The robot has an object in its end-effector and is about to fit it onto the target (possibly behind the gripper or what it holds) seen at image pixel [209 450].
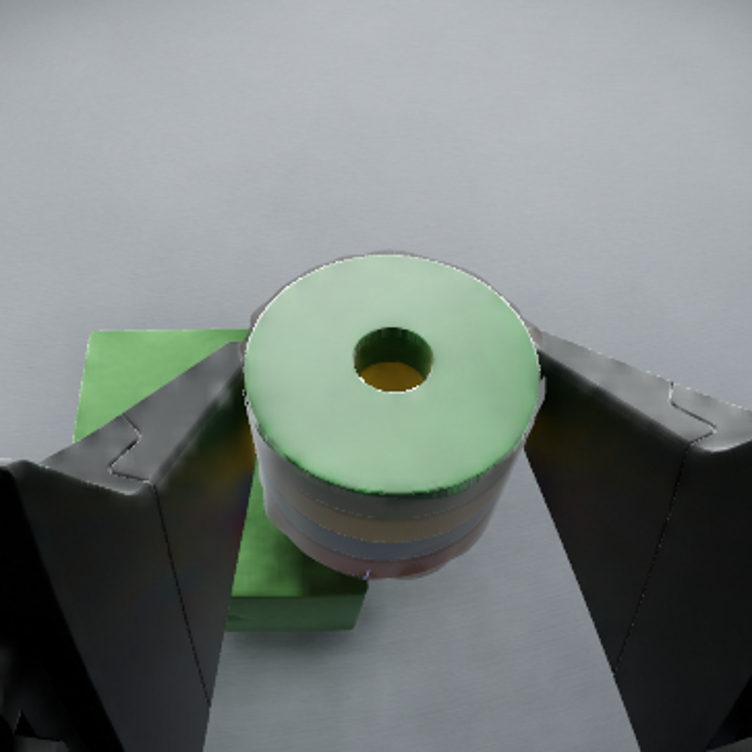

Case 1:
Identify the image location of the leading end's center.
(381, 466)
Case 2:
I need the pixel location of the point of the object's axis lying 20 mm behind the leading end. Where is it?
(387, 406)
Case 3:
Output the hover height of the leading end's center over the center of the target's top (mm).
14
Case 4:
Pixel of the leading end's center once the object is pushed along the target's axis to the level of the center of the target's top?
(376, 491)
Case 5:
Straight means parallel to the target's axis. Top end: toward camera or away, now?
away
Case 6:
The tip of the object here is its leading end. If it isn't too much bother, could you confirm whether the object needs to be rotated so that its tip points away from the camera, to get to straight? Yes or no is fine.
Yes
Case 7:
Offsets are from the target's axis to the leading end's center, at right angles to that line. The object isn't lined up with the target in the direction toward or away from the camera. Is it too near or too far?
Too near
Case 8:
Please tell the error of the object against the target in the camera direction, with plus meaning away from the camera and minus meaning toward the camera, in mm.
-13 mm
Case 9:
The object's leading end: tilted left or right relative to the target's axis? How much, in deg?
0°
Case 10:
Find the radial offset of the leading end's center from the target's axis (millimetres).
35
